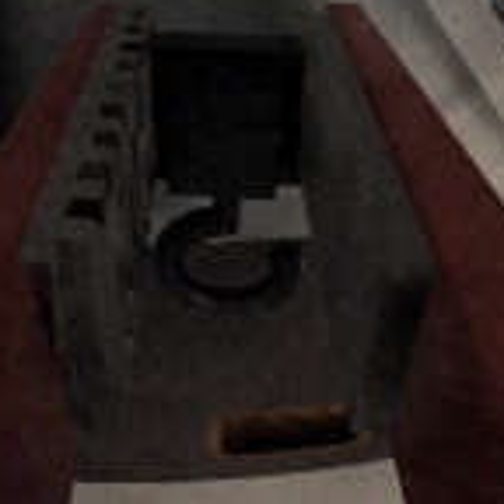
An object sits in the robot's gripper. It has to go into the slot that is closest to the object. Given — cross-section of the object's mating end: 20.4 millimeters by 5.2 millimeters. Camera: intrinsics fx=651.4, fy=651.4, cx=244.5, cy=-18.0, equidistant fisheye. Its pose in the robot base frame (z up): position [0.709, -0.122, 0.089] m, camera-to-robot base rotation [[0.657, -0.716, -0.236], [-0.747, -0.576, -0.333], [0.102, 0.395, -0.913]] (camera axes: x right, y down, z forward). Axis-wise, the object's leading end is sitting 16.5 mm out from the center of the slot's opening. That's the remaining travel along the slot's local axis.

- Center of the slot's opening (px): [288, 431]
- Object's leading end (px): [227, 310]
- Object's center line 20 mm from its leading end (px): [226, 210]
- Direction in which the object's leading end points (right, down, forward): [-0.01, 0.93, 0.37]
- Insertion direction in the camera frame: [-0.01, 0.92, 0.40]
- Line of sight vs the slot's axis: 27°
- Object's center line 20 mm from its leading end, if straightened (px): [226, 213]
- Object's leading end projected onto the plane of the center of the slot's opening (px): [227, 370]

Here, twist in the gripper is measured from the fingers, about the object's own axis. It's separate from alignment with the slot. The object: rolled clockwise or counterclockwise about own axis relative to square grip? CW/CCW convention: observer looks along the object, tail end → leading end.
Clockwise

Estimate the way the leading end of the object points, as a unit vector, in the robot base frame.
[-0.76, -0.65, 0.03]

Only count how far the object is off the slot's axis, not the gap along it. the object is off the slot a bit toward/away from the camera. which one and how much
away, 11 mm

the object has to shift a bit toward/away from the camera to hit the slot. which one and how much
toward, 11 mm

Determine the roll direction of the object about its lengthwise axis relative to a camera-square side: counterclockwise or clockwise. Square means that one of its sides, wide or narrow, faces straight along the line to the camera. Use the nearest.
Clockwise

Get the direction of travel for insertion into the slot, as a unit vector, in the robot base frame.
[-0.76, -0.65, 0.00]

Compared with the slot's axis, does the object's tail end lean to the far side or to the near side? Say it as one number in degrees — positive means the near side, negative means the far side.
-2

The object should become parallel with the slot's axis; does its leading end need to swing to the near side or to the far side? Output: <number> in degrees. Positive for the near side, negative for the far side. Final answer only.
-2

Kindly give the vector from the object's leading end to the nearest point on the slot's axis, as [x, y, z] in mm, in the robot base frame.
[5.2, -6.1, 12.6]

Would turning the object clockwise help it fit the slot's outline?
No.
